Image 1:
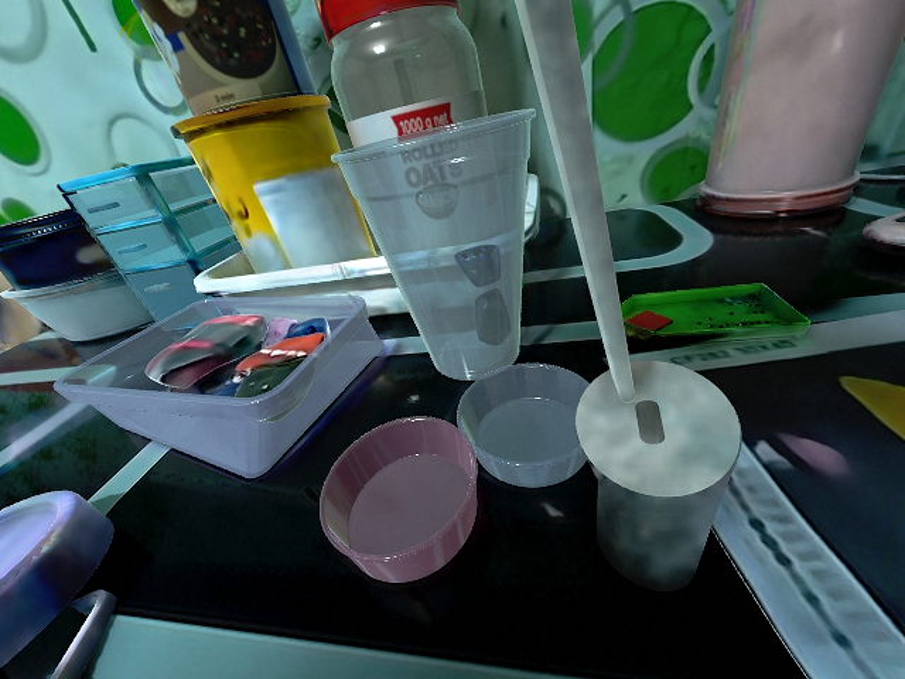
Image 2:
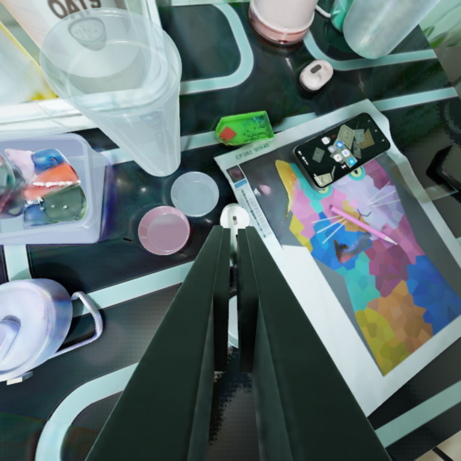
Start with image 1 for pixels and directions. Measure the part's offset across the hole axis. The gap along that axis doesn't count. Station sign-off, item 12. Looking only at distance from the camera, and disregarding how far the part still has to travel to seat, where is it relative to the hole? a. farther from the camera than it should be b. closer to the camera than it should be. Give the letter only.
a

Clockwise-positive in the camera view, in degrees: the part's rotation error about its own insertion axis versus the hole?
-12°

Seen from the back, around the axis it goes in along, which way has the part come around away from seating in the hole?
Counterclockwise

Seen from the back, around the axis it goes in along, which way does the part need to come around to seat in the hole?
Clockwise

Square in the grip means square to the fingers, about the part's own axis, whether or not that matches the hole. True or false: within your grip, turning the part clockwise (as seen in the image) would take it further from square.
False

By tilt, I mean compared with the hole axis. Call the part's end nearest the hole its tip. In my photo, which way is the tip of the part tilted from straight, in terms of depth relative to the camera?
Away from the camera

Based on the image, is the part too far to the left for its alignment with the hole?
Yes
